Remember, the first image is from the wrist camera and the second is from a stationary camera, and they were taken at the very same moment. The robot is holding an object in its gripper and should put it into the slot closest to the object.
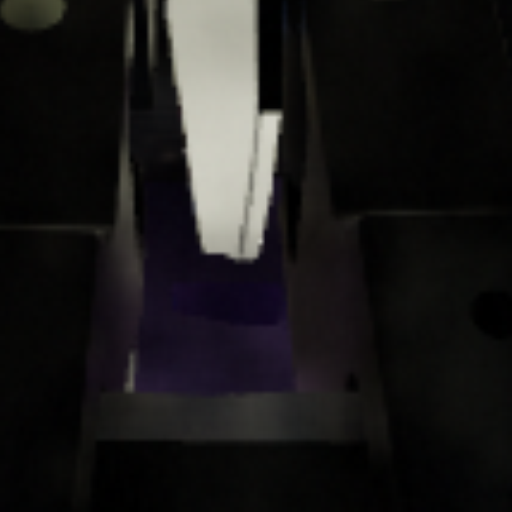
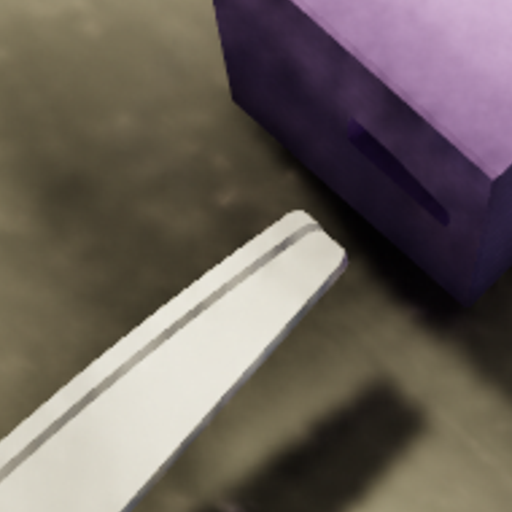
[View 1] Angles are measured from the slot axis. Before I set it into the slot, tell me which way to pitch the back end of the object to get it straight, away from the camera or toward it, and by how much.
Toward the camera by 4°

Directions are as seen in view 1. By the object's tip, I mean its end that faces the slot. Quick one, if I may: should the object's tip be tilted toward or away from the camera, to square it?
Away
